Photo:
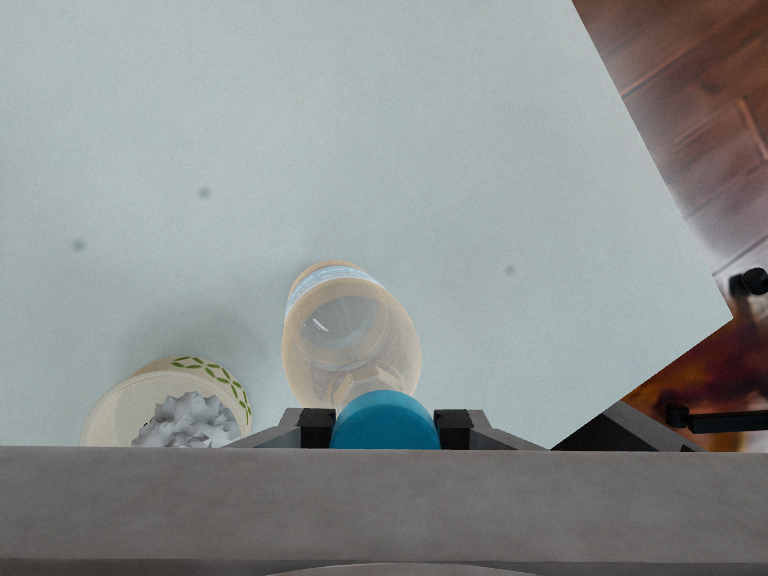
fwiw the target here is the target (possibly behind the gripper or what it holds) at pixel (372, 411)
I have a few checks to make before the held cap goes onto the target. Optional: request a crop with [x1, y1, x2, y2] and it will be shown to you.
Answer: [270, 350, 470, 550]
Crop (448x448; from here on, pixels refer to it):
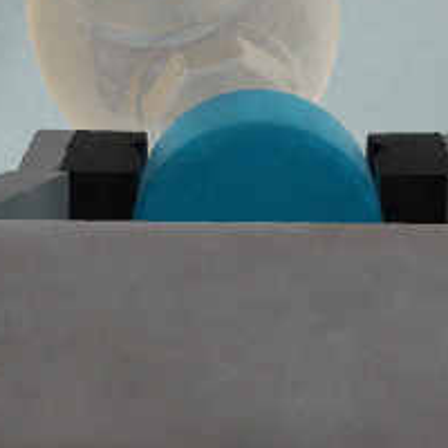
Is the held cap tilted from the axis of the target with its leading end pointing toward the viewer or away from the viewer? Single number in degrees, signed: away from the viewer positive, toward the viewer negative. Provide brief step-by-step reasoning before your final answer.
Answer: If it were straight, the held cap would be seen about 26° from end-on
It's seen about 23° from end-on
Its back end leans 26 - 23 = 3° toward the viewer, so its leading end points away from the viewer
Answer: 3
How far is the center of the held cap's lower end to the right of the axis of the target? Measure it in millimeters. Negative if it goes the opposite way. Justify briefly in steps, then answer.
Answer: Leading end at (256, 198), target at (230, 137)
Gap along the axis ≈ 22.2 mm
Pushed straight on, it lands at (233, 137)
Its miss has a component of 2.9 px to the right
Scale that way ≈ 6.67 px/mm
Offset = 2.9 / 6.67 = 0.4 mm
Answer: 0.4
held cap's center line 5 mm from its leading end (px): (256, 214)
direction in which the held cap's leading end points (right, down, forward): [-0.01, -0.12, 0.99]
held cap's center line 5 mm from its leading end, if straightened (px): (262, 215)
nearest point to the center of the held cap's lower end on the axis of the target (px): (252, 199)
